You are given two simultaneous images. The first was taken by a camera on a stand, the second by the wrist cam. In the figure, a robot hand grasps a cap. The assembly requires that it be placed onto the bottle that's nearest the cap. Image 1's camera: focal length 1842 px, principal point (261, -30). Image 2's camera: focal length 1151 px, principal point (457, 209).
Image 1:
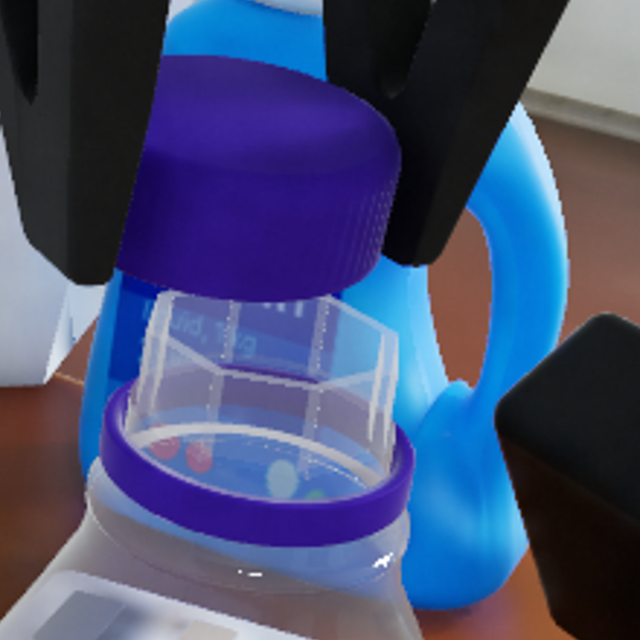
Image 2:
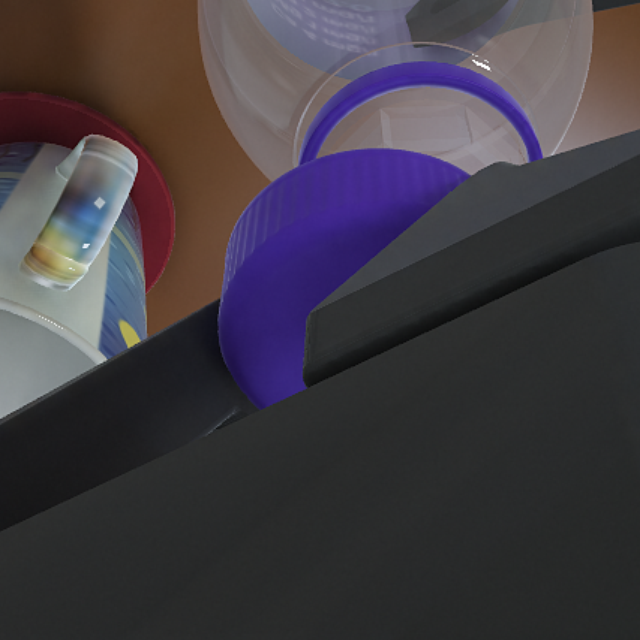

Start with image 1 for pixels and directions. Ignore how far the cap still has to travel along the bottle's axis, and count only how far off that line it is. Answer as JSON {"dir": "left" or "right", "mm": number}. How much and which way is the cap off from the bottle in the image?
{"dir": "left", "mm": 6.4}
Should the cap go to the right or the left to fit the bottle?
It should go to the right.
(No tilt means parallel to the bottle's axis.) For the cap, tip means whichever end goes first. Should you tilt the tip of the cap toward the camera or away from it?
toward
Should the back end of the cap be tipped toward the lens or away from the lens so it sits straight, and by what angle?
Away from the lens, 6.5°
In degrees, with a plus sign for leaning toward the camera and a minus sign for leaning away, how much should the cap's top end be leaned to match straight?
-6.5°
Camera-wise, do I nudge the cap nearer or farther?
nearer
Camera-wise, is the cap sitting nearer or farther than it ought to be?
farther
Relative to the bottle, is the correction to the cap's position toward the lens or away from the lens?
Toward the lens
